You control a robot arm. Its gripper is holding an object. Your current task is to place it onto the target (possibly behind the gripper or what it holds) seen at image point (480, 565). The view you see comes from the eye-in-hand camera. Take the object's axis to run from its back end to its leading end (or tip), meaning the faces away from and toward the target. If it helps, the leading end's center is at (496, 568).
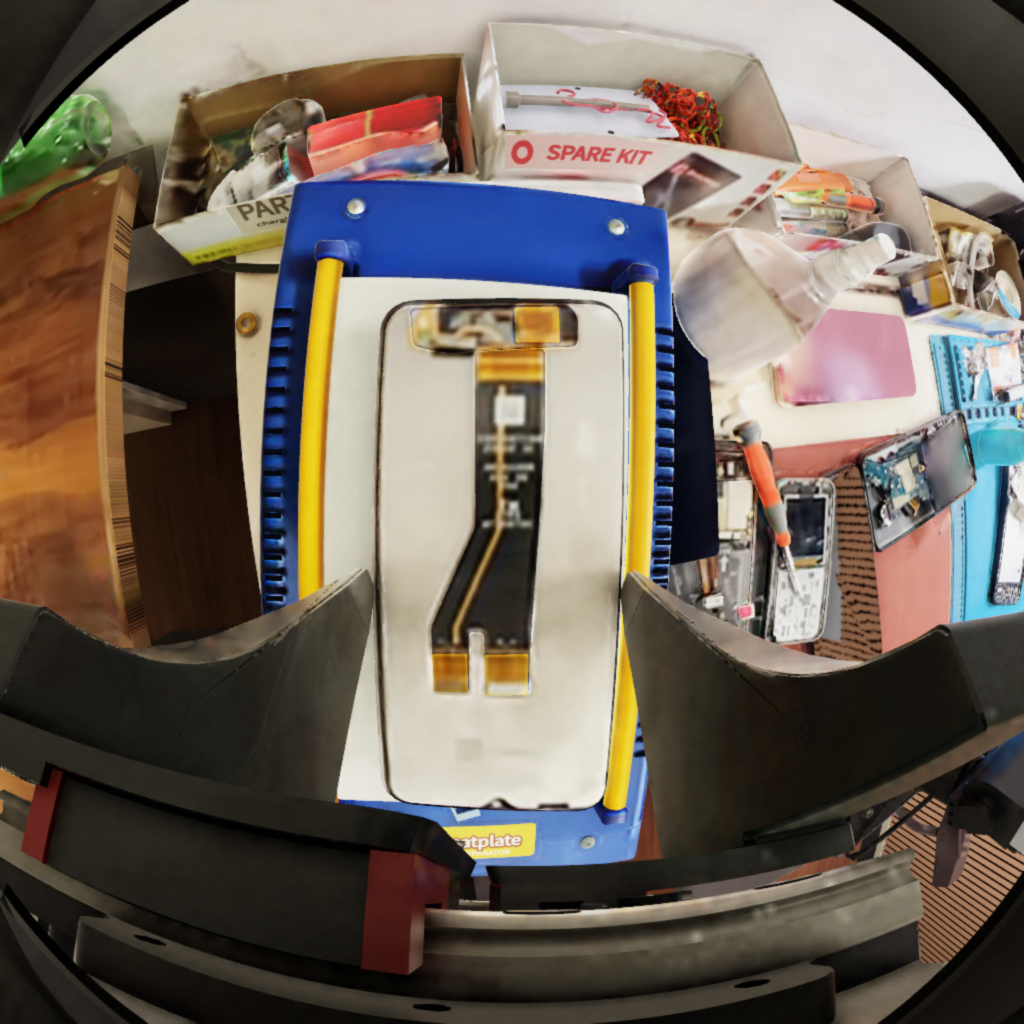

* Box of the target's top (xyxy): [334, 267, 637, 814]
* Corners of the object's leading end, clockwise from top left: (383, 300), (621, 303), (604, 807), (383, 801)
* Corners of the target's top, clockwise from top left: (336, 267), (637, 291), (609, 805), (334, 814)
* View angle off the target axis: 10°
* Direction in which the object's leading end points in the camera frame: [0.00, -0.02, 1.00]
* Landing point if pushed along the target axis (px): (484, 554)
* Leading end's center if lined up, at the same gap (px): (491, 582)
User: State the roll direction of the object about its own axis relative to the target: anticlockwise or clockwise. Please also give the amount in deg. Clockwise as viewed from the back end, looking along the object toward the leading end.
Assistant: 1° anticlockwise
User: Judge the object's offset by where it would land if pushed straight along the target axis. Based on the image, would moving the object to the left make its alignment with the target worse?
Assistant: No
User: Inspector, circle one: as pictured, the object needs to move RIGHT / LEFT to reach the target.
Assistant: Left
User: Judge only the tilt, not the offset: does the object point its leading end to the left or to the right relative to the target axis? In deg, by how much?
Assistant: 9° right
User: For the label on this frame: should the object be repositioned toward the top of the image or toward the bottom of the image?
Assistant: Bottom
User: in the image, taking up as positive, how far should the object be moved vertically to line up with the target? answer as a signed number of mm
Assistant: -4.0 mm
